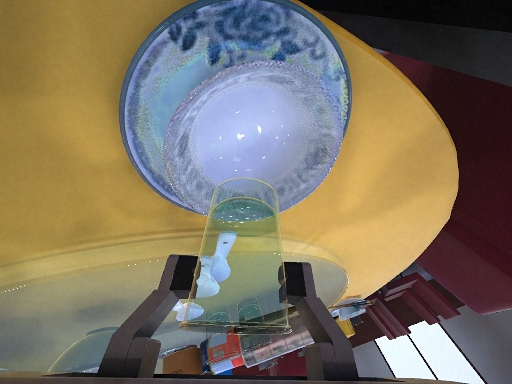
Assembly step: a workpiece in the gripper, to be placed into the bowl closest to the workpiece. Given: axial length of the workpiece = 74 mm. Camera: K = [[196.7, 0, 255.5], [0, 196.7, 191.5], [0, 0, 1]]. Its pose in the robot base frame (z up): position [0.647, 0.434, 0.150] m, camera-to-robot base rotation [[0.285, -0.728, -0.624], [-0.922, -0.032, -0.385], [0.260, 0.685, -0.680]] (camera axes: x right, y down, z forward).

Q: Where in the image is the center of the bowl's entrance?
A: (261, 165)
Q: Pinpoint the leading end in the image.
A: (245, 194)
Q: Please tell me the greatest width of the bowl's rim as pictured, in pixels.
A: 179 px
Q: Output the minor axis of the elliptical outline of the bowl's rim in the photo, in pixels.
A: 145 px
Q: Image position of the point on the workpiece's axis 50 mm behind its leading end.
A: (240, 275)
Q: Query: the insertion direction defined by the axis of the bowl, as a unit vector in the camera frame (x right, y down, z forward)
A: [-0.26, -0.69, 0.68]
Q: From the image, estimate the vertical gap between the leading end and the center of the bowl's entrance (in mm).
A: 7 mm
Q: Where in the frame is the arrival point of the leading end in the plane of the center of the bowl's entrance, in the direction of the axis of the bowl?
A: (243, 187)
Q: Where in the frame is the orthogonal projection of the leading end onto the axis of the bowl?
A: (264, 172)
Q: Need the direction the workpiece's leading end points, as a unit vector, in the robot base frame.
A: [0.30, -0.21, -0.93]
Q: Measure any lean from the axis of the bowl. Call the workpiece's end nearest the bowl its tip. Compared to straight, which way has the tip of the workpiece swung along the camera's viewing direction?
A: Toward the camera
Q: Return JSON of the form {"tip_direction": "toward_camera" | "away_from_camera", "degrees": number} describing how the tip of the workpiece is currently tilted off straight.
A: {"tip_direction": "toward_camera", "degrees": 9}
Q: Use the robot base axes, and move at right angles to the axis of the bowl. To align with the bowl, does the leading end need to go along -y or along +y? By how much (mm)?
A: -y, 7 mm
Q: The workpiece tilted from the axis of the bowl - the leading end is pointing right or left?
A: right
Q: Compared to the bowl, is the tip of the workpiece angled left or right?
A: Right.
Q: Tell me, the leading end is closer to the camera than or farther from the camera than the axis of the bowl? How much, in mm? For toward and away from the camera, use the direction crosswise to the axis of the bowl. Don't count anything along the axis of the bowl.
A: farther, 12 mm
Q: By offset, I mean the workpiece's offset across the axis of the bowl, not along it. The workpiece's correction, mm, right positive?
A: 16 mm
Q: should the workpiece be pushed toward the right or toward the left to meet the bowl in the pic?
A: toward the right
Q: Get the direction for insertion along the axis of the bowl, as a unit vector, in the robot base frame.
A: [0.00, 0.00, -1.00]
